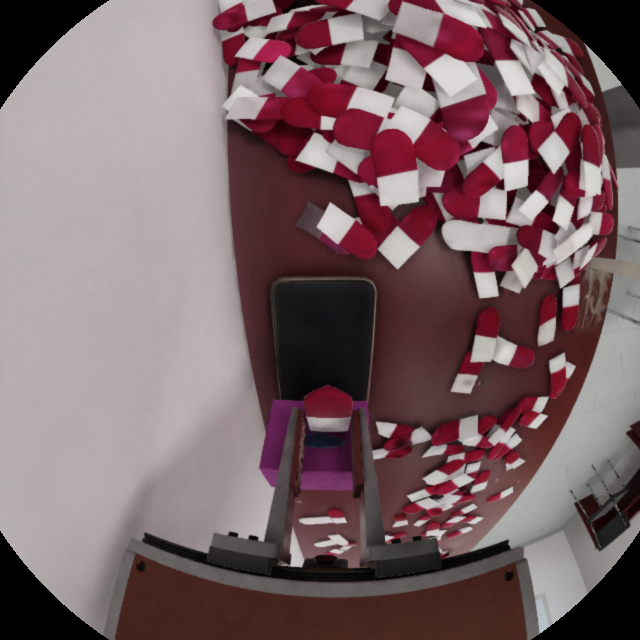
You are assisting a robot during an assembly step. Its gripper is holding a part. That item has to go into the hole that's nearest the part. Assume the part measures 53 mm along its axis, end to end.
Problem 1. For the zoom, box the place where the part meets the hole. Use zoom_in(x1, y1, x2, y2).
zoom_in(270, 350, 420, 500)
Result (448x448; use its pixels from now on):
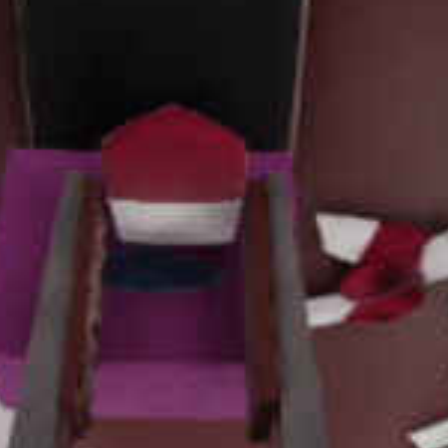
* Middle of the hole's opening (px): x=141, y=267
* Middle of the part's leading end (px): x=176, y=233
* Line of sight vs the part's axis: 20°
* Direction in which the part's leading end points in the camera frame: [0.04, 0.68, 0.73]
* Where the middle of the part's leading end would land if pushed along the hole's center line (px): x=176, y=240
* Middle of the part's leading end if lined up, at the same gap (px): x=141, y=260
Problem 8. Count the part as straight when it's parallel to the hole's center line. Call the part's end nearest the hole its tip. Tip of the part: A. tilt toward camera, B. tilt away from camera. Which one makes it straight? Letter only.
A
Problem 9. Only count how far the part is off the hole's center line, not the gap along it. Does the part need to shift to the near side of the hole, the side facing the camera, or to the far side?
near
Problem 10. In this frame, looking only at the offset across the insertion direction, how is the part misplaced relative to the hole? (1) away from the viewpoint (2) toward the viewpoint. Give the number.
1
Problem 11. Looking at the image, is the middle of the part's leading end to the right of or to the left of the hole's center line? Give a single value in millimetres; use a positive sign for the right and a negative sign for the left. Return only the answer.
+8
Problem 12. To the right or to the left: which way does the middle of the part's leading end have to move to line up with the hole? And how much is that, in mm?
8 mm left
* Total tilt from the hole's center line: 11°
